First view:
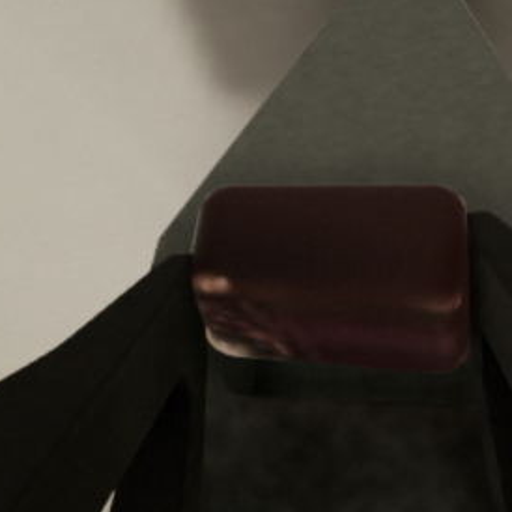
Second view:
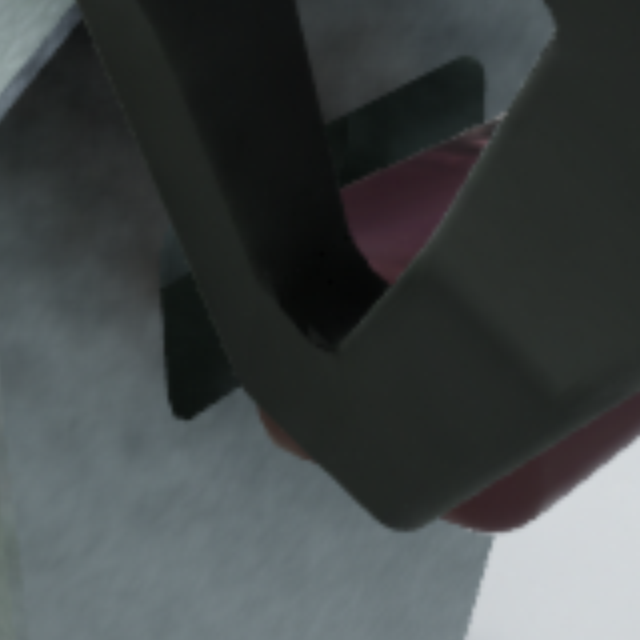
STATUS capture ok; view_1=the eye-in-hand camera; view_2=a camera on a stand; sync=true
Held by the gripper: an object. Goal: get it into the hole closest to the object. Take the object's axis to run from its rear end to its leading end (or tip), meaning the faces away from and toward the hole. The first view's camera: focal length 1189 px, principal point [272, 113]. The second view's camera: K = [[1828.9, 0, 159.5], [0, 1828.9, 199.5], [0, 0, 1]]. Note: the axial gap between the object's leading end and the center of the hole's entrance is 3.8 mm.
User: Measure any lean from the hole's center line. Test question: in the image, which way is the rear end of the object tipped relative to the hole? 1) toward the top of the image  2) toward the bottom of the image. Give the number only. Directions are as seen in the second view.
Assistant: 1
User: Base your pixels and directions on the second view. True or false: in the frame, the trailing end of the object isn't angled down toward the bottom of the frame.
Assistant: True
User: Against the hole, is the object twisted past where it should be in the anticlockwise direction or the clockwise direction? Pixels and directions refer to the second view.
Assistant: clockwise
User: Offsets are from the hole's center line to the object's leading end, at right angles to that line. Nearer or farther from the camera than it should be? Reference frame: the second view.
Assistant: farther
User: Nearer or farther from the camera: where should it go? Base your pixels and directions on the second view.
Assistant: nearer
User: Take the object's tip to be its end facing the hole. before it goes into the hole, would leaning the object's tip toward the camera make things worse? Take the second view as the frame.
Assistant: no
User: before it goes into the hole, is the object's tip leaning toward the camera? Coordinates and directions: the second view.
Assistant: no
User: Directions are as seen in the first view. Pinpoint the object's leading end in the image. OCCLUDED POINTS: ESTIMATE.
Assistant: [341, 316]
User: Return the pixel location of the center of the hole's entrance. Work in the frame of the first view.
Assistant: [355, 344]
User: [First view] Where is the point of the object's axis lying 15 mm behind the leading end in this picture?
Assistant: [316, 264]
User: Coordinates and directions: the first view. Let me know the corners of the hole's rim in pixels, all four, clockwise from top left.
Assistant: [237, 291], [494, 289], [490, 404], [215, 399]
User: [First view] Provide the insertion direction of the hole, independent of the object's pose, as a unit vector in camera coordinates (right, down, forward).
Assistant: [0.24, 0.67, 0.70]
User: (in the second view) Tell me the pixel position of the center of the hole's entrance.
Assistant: [336, 222]
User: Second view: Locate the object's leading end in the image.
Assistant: [391, 255]
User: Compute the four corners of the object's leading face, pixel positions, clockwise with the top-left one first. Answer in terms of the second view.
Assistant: [215, 235], [520, 87], [537, 271], [246, 443]
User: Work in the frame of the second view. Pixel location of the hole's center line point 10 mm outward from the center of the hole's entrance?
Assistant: [456, 269]
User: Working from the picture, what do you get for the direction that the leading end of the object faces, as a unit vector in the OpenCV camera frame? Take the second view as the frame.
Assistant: [-0.68, -0.15, 0.72]
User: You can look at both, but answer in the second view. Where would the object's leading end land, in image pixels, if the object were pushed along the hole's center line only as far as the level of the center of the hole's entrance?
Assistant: [348, 238]
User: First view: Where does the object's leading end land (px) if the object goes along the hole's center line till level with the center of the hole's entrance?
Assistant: [347, 332]
